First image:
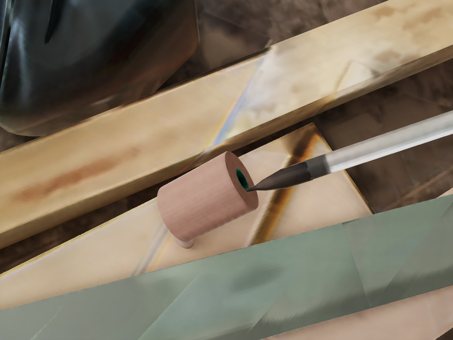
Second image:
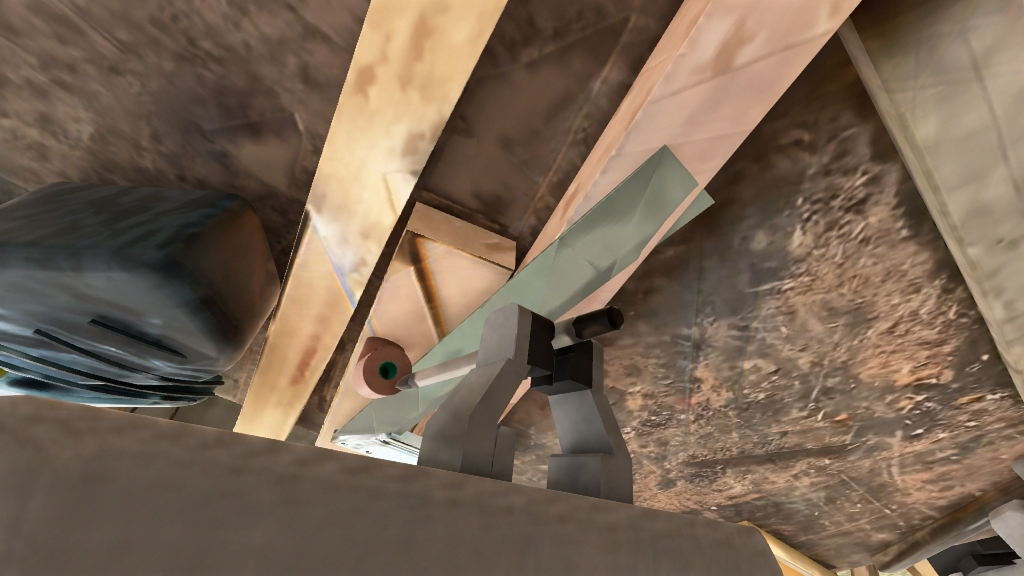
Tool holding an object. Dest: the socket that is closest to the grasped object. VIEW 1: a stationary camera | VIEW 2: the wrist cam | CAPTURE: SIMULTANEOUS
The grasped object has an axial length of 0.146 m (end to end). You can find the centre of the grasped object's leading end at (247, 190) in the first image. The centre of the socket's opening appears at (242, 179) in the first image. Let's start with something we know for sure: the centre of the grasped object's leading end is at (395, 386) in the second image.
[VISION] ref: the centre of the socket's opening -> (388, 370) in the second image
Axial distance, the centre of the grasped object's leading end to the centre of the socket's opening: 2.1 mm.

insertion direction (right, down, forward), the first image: [-0.84, 0.44, 0.32]
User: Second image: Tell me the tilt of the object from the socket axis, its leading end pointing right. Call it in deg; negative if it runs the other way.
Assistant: -8
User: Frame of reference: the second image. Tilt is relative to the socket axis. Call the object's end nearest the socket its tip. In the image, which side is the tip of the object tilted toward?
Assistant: Left
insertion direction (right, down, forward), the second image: [-0.50, 0.28, 0.82]
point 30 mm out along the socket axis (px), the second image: (402, 364)
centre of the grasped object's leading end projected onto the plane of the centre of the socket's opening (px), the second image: (394, 386)
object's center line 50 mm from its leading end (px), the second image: (440, 372)
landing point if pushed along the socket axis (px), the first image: (242, 193)
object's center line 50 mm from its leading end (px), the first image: (377, 147)
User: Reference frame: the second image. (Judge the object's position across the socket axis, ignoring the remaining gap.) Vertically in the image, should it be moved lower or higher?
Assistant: Higher
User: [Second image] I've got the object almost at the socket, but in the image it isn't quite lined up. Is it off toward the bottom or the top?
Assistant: bottom
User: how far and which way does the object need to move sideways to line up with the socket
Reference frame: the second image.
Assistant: 4.0 mm left
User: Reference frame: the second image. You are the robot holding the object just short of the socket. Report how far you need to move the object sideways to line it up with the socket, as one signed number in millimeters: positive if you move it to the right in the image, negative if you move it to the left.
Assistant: -4.0 mm
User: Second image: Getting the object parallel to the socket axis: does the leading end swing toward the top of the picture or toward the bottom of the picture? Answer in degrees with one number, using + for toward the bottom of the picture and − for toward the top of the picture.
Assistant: -3
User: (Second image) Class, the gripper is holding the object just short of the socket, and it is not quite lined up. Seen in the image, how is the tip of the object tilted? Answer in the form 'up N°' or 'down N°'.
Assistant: down 3°
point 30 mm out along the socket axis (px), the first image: (309, 145)
